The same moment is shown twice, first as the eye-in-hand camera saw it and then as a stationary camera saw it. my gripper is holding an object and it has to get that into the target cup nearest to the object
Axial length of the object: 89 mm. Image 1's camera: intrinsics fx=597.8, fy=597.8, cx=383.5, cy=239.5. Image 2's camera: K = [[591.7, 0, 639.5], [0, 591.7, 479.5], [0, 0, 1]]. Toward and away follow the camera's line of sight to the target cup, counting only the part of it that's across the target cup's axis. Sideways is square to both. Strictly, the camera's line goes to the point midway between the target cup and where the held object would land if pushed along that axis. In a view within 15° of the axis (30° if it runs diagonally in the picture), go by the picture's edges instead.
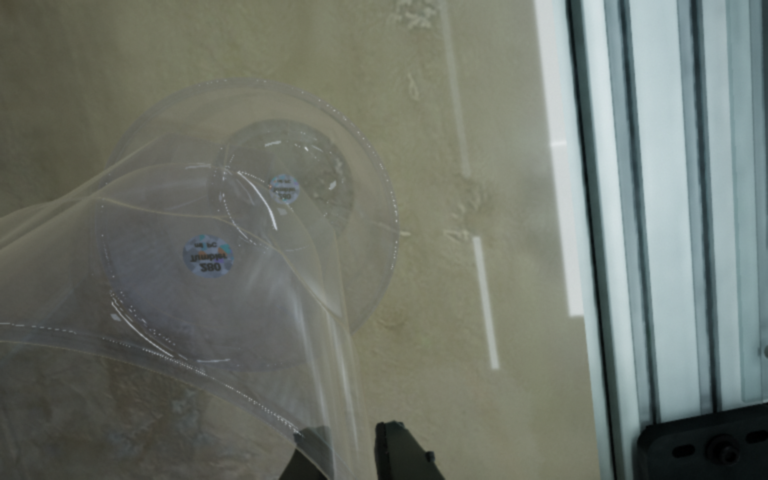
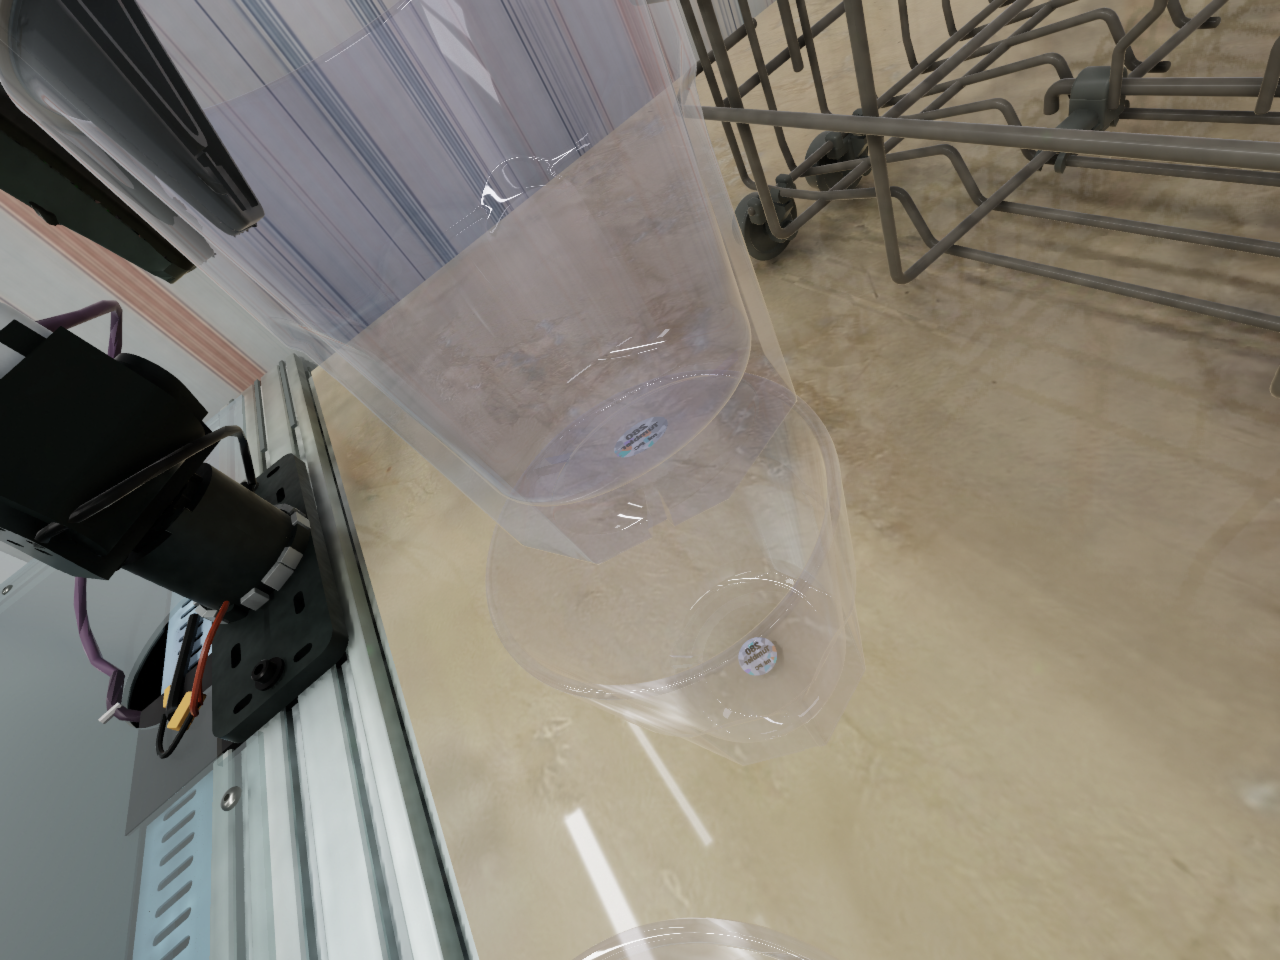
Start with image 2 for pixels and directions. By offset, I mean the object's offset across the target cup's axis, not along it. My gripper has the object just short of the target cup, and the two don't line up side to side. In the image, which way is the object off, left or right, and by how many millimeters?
Right, 7.9 mm

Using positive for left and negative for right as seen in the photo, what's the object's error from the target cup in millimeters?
-7.9 mm

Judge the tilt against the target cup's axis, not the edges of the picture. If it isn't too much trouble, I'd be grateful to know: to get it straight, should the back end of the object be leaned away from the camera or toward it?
Toward

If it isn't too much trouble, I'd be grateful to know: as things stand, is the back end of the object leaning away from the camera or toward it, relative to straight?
Away

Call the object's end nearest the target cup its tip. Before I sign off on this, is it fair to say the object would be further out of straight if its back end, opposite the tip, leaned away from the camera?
Yes

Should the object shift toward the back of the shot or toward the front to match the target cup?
Toward the front

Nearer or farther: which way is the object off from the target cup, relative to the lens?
Farther
